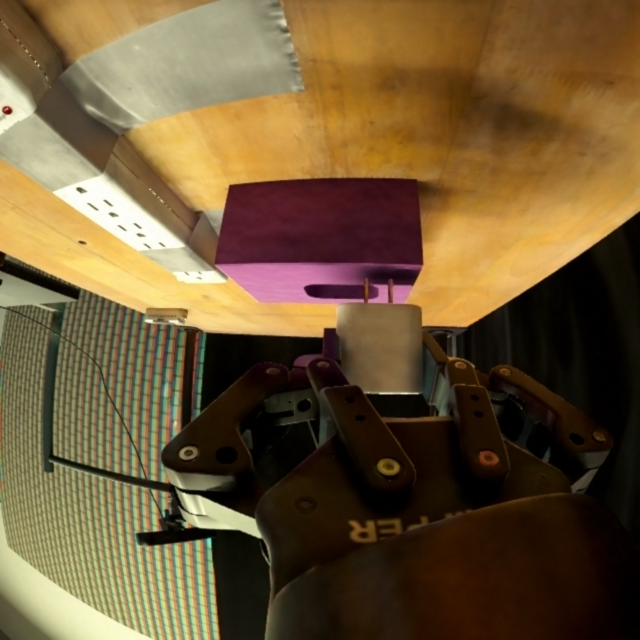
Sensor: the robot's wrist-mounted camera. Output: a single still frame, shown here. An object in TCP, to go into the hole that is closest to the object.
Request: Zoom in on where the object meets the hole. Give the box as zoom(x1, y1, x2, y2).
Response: zoom(230, 150, 570, 490)
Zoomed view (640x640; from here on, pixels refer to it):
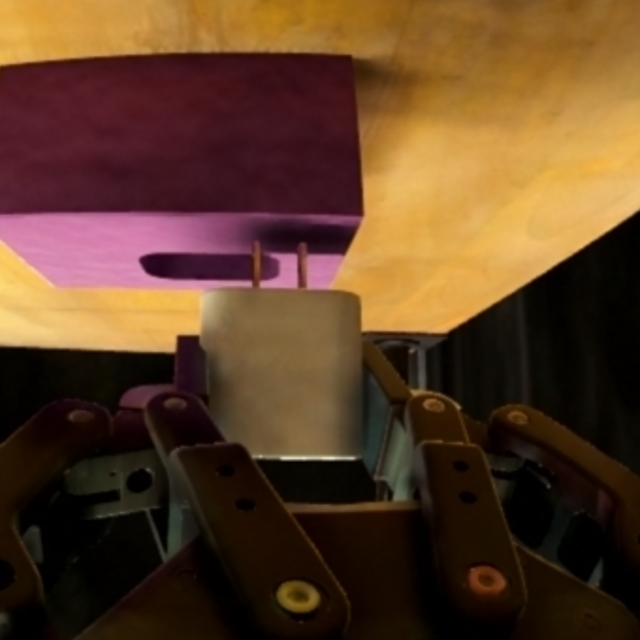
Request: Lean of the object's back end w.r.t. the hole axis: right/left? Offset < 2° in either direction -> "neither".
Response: neither
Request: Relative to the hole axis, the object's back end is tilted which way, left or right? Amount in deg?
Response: Right, 1°
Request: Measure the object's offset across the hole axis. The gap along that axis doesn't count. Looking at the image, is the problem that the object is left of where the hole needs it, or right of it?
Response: It's right of it.
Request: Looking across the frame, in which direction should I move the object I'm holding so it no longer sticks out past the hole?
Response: To the left.
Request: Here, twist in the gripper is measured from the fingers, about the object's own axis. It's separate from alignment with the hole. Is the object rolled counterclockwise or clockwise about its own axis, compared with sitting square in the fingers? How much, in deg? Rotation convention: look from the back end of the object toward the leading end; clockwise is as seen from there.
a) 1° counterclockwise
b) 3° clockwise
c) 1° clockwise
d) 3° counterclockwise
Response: d
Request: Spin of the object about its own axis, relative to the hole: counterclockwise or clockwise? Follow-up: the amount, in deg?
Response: Clockwise, 5°
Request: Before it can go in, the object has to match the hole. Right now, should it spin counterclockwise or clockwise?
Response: counterclockwise
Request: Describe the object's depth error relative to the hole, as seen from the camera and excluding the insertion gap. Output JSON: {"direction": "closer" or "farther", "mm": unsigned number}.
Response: {"direction": "closer", "mm": 33.2}
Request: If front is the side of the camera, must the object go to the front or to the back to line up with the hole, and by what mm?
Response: To the back, 33.2 mm.
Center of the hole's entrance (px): [210, 267]
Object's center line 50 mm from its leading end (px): [277, 428]
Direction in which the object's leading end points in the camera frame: [0.04, -0.98, 0.20]
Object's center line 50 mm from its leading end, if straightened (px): [274, 428]
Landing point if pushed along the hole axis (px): [278, 235]
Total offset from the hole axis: 38.8 mm
